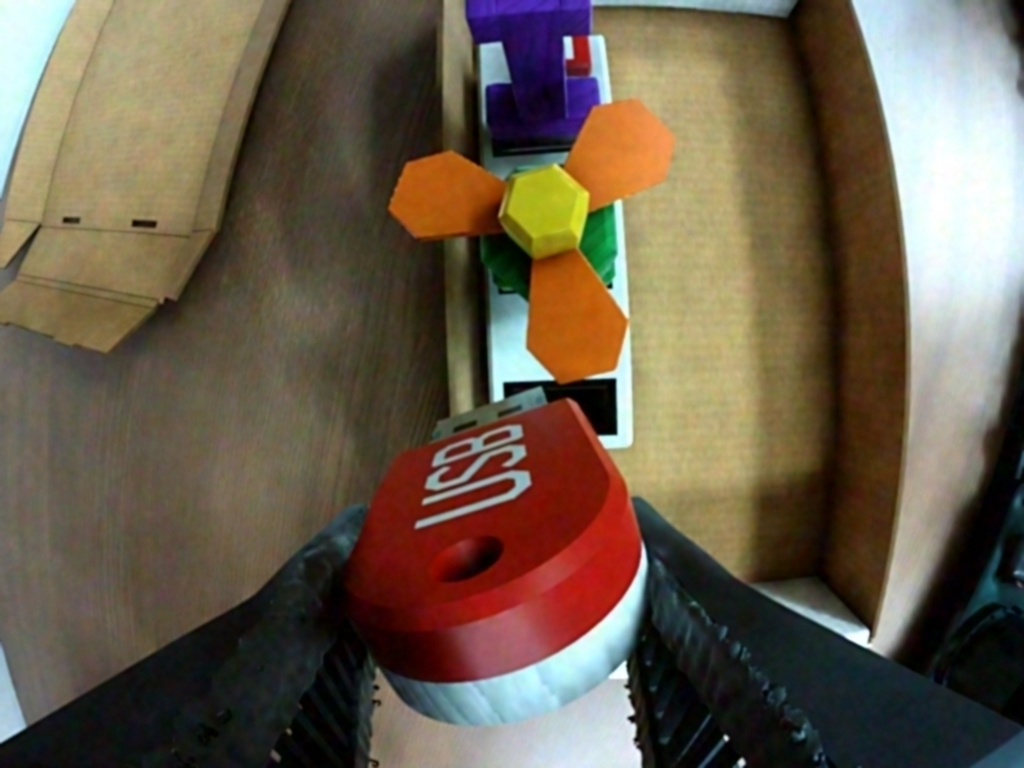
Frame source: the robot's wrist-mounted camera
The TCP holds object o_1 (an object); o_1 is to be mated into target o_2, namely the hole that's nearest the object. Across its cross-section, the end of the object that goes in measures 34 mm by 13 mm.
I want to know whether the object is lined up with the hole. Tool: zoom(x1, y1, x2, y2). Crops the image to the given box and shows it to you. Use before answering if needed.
zoom(170, 218, 720, 768)
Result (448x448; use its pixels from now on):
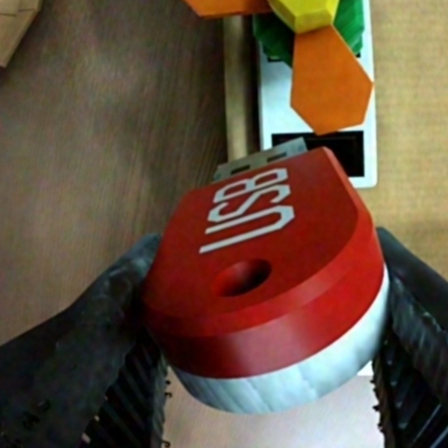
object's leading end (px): (265, 166)
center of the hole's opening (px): (318, 155)
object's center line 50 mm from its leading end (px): (265, 218)
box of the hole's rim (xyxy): [275, 134, 360, 175]
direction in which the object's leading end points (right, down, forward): [-0.03, -0.21, 0.98]
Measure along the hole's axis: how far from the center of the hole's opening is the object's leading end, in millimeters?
Unclear from nearly end-on: about 27 to 47 mm. A look from the side would settle it.
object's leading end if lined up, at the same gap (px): (316, 167)
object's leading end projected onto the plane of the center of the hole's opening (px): (276, 154)
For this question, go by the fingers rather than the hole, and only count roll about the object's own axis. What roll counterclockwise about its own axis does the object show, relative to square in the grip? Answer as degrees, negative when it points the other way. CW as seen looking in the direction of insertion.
18
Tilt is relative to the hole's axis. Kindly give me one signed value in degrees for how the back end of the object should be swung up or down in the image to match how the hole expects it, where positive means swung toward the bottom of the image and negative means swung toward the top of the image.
-7°
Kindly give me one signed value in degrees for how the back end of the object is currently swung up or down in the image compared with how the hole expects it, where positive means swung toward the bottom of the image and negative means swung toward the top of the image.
+7°
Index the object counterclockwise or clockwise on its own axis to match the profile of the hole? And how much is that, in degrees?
clockwise, 16°
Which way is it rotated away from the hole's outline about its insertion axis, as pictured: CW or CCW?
CCW
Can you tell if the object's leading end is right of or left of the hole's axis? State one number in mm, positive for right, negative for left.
-19
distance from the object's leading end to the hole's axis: 19 mm
